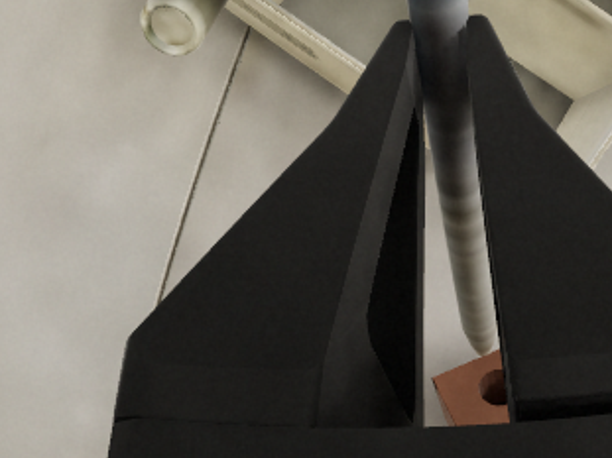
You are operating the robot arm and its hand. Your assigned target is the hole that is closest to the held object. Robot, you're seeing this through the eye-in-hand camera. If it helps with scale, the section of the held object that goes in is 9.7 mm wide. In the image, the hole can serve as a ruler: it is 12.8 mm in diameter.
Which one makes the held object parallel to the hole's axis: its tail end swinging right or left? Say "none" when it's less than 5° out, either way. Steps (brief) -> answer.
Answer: Leading end at (483, 348)
50 mm back along its center line: (470, 258)
If it were straight, that would be at (469, 259)
The difference has a component of 1.0 px right
At about 4.28 px/mm, that's 1.0 / 4.28 = 0.2 mm
Its tail end leans asin(0.2 / 50) = 0° that way
Final answer: none

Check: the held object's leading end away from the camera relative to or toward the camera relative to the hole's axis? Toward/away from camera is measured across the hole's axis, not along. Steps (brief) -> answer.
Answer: Leading end at (483, 348), hole at (499, 387)
Gap along the axis ≈ 27.5 mm
Pushed straight in, it lands at (488, 383)
Its miss has a component of 5.1 px away from the camera
Scale that way ≈ 2.82 px/mm
Offset = 5.1 / 2.82 = 1.8 mm
Final answer: away

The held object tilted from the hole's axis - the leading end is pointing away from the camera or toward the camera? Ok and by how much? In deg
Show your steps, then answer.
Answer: Leading end at (483, 348)
50 mm back along its center line: (470, 258)
If it were straight, that would be at (469, 259)
The difference has a component of 0.6 px away from the camera
At about 3.59 px/mm, that's 0.6 / 3.59 = 0.2 mm
Its tail end leans asin(0.2 / 50) = 0° that way
Final answer: 0°
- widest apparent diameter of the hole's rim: 41 px
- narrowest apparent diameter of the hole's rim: 36 px
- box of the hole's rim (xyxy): [478, 369, 519, 405]
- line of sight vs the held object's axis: 25°
